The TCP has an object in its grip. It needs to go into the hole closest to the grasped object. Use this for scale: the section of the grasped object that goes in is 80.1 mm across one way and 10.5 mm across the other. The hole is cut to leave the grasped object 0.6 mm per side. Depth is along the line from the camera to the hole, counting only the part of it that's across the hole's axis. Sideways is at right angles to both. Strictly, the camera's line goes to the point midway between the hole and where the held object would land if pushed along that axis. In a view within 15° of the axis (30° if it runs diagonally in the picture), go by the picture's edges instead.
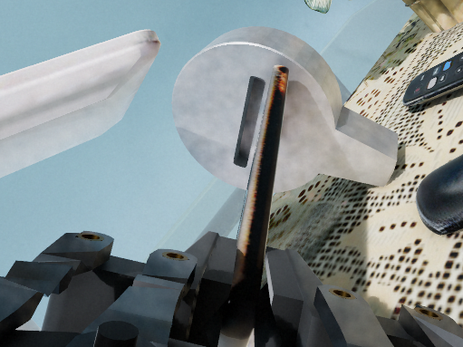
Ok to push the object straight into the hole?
No. Tilt the object's back end 12.0° to the left, pivoting on its leading end. Move the object 8.0 mm to the left and 25.2 mm further from the camera. Then slide it straight in.
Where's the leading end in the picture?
[270, 110]
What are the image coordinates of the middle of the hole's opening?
[248, 125]
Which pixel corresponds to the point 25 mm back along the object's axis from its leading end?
[266, 132]
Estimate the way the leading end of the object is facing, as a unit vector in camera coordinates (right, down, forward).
[0.15, -0.59, 0.79]
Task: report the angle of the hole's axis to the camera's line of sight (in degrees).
36.3
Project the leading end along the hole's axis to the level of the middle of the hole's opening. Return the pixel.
[273, 107]
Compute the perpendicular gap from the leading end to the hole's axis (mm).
26.4
